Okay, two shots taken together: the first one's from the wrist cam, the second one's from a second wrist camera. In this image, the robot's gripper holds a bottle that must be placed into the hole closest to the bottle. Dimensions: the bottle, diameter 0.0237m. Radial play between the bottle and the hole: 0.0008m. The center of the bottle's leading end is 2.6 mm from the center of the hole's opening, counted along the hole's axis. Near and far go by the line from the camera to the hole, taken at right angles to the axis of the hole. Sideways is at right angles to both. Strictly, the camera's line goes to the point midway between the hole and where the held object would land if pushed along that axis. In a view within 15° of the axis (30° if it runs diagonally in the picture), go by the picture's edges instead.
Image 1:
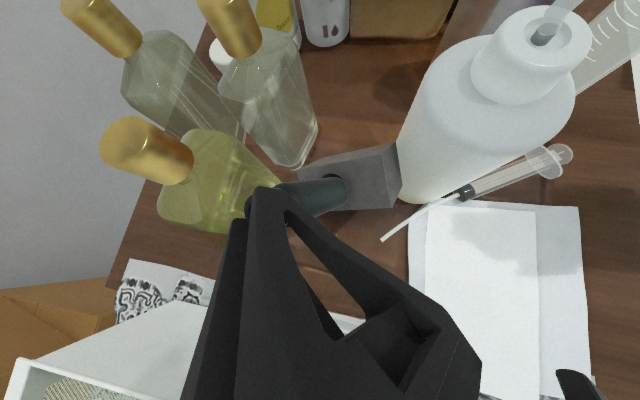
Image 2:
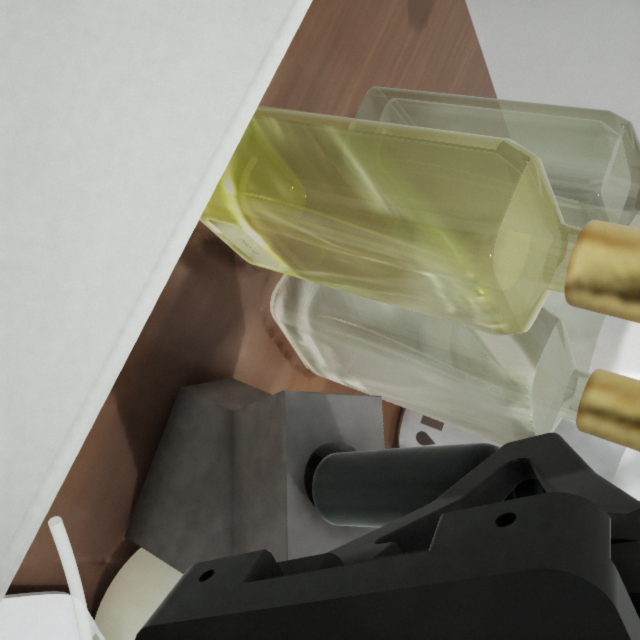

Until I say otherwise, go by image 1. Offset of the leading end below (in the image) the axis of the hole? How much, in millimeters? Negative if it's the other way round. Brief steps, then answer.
Leading end at [335, 192], hole at [332, 188]
Gap along the axis ≈ 2.6 mm
Pushed straight in, it lands at [336, 191]
Its miss has a component of 4.4 px down in the image
Scale that way ≈ 1.26 px/mm
Offset = 4.4 / 1.26 = 3.5 mm
So: 3.5

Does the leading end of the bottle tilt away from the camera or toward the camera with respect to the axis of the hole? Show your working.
Leading end at [335, 192]
30 mm back along its center line: [315, 197]
If it were straight, that would be at [316, 208]
The difference has a component of 5.5 px toward the camera
At about 1.19 px/mm, that's 5.5 / 1.19 = 4.6 mm
Its tail end leans asin(4.6 / 30) = 9° that way, so its leading end points away from the camera
So: away

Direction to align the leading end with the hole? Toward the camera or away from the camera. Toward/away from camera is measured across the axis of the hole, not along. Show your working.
Image 1: leading end at [335, 192], hole at [332, 188]
Image 2: leading end at [335, 488], hole at [337, 479]
Let g be the gap along the axis, d the offset away from image 1's camera, and s the offset downward in image 1
s ≈ 3.5 mm
In image 1 it looks -0.2 mm out along the axis: 0.54 g + 0.84 d - 0.02 s = -0.2
In image 2 it looks -1.0 mm out along the axis: 0.48 g - 0.34 d - 0.81 s = -1.0
Solving: g = 2.6 mm, d = -1.8 mm
So: away

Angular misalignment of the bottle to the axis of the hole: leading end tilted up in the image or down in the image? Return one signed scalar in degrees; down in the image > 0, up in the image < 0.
11
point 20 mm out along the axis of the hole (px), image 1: [320, 198]
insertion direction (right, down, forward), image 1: [0.47, -0.38, 0.79]
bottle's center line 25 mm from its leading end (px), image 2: [390, 488]
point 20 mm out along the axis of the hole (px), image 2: [367, 475]
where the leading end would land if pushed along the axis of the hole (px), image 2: [332, 489]

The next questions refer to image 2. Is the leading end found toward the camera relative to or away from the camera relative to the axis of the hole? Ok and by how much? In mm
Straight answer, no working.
2.5 mm toward

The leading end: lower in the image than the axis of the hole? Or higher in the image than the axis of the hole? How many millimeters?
3.0 mm lower
